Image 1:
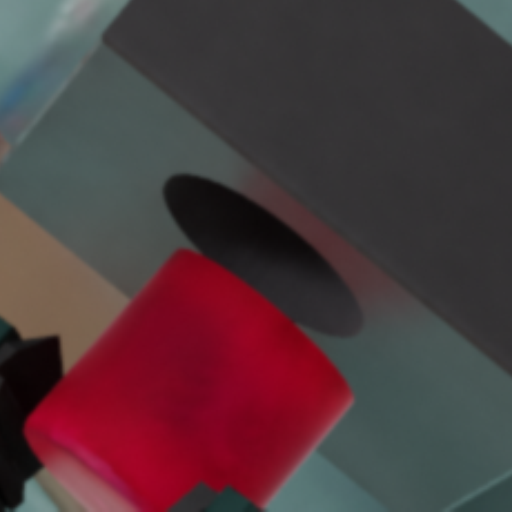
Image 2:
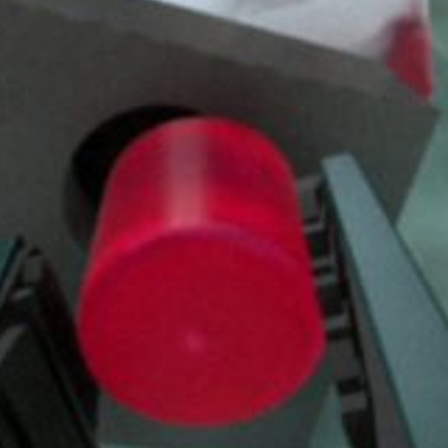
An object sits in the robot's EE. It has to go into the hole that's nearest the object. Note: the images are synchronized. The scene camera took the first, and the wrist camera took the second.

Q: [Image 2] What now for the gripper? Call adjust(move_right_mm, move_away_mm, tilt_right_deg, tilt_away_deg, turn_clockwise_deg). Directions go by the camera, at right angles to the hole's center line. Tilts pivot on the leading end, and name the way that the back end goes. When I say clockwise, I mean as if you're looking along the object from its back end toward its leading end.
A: adjust(-6.4, 2.0, 5, -5, 0)

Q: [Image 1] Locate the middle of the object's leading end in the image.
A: [264, 326]

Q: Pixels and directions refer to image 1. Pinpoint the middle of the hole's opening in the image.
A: [262, 256]

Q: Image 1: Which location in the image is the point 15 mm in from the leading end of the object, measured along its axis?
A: [183, 419]

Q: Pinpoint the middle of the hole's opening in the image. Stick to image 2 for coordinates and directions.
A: [158, 194]

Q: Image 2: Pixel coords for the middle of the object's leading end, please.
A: [200, 201]

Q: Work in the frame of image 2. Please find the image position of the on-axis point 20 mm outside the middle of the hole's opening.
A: [161, 261]

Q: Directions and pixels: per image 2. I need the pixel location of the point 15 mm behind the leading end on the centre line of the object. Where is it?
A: [200, 264]

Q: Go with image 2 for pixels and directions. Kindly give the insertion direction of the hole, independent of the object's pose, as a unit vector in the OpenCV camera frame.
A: [-0.15, -0.30, 0.94]

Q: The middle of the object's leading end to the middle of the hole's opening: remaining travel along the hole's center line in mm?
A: 8 mm

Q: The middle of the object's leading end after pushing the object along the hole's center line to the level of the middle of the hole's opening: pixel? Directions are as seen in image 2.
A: [196, 178]

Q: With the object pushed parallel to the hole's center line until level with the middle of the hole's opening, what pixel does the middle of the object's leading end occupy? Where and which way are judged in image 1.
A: [303, 276]

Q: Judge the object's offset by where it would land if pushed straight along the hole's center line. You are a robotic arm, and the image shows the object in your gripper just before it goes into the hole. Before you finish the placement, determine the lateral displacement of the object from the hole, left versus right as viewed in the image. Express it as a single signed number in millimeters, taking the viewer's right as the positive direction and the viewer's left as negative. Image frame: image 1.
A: +5 mm

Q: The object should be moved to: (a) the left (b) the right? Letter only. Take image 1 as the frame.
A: a

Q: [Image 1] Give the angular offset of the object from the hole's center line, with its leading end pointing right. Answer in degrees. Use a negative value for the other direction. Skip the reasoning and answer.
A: 3
